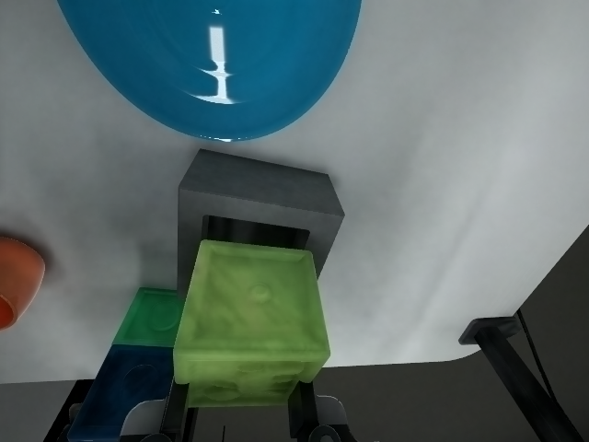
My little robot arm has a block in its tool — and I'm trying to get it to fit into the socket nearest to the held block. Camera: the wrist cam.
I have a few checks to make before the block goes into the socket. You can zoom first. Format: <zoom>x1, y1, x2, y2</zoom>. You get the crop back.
<zoom>110, 150, 380, 420</zoom>
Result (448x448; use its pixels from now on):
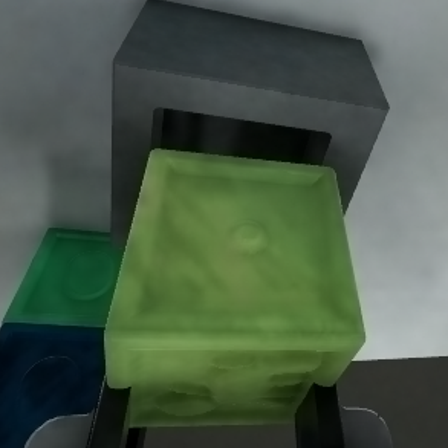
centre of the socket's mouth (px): x=232, y=184
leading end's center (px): x=233, y=212
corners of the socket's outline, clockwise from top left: x=153, y=105, x=332, y=133, x=293, y=245, x=144, y=230
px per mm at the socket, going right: 2.9
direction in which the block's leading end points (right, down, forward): [-0.09, -0.65, 0.76]
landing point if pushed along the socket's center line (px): x=235, y=191
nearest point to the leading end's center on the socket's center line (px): x=231, y=206
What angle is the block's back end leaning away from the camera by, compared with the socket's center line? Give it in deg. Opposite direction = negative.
+5
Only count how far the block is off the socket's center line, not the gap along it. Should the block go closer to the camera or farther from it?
Closer
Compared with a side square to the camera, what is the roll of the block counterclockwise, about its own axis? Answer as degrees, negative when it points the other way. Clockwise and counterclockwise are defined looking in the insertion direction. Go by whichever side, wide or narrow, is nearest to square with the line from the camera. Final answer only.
-7
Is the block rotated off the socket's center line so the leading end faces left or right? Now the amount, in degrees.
1° left
